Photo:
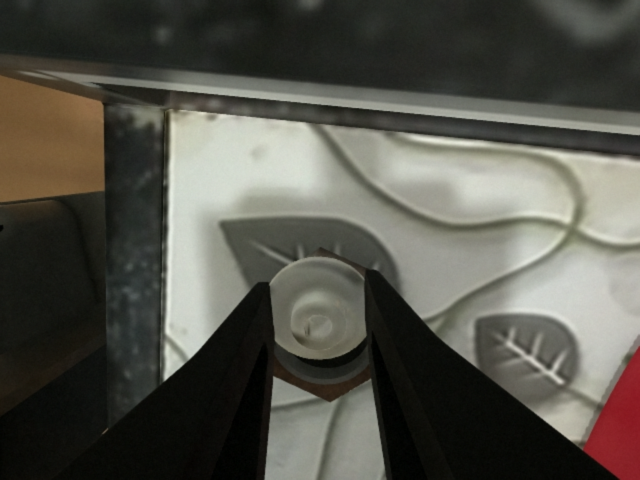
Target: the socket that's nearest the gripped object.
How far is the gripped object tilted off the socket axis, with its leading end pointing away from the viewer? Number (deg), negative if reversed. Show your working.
Leading end at (318, 305)
10 mm back along its center line: (318, 325)
If it were straight, that would be at (314, 320)
The difference has a component of 3.9 px away from the viewer
At about 3.71 px/mm, that's 3.9 / 3.71 = 1.1 mm
Its tail end leans asin(1.1 / 10) = 6° that way, so its leading end points toward the viewer
So: -6
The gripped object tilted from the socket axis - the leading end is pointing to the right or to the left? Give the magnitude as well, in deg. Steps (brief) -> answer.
Leading end at (318, 305)
10 mm back along its center line: (318, 325)
If it were straight, that would be at (314, 320)
The difference has a component of 4.9 px to the right
At about 4.0 px/mm, that's 4.9 / 4.0 = 1.2 mm
Its tail end leans asin(1.2 / 10) = 7° that way, so its leading end points to the left
So: Left, 7 degrees
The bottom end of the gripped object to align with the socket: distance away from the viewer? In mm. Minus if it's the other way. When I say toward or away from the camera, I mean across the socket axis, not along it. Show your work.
Leading end at (318, 305), socket at (322, 334)
Gap along the axis ≈ 11.8 mm
Pushed straight in, it lands at (322, 291)
Its miss has a component of 41.7 px toward the viewer
Scale that way ≈ 2.99 px/mm
Offset = 41.7 / 2.99 = 13.9 mm
So: 13.9
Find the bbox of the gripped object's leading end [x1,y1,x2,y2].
[264, 255, 372, 351]
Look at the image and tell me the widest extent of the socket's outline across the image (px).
99 px
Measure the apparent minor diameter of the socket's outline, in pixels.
90 px
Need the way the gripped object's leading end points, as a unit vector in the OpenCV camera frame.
[0.01, -0.32, 0.95]
